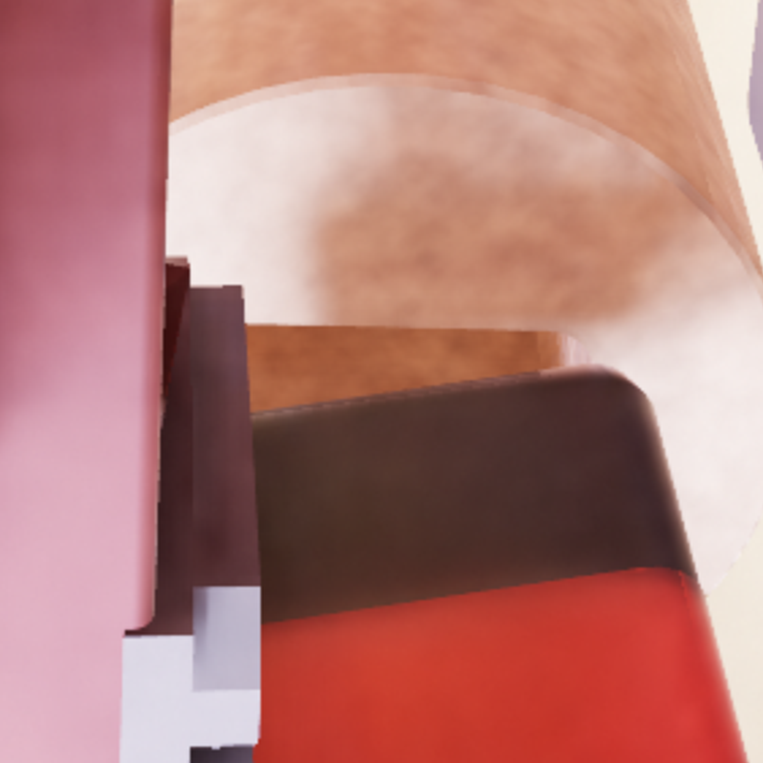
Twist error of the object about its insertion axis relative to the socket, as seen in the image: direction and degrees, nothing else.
counterclockwise 8.7°

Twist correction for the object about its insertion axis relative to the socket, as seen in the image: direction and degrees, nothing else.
clockwise 8.7°

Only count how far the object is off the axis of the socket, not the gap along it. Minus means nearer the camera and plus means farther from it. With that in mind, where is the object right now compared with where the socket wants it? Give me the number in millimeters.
-9.2 mm

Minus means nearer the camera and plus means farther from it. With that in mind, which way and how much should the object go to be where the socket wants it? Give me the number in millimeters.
+9.2 mm

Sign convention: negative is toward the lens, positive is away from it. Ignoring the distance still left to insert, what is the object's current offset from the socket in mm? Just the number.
-9.2

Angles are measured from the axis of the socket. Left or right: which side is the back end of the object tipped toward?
Right

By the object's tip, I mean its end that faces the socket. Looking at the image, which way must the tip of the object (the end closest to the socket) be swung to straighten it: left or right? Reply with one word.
right

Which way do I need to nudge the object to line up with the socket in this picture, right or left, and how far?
Left, 2.4 mm

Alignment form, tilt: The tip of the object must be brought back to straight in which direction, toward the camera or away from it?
The tip must be brought back 4.8° away from the camera.

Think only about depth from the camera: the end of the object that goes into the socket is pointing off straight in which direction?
Toward the camera
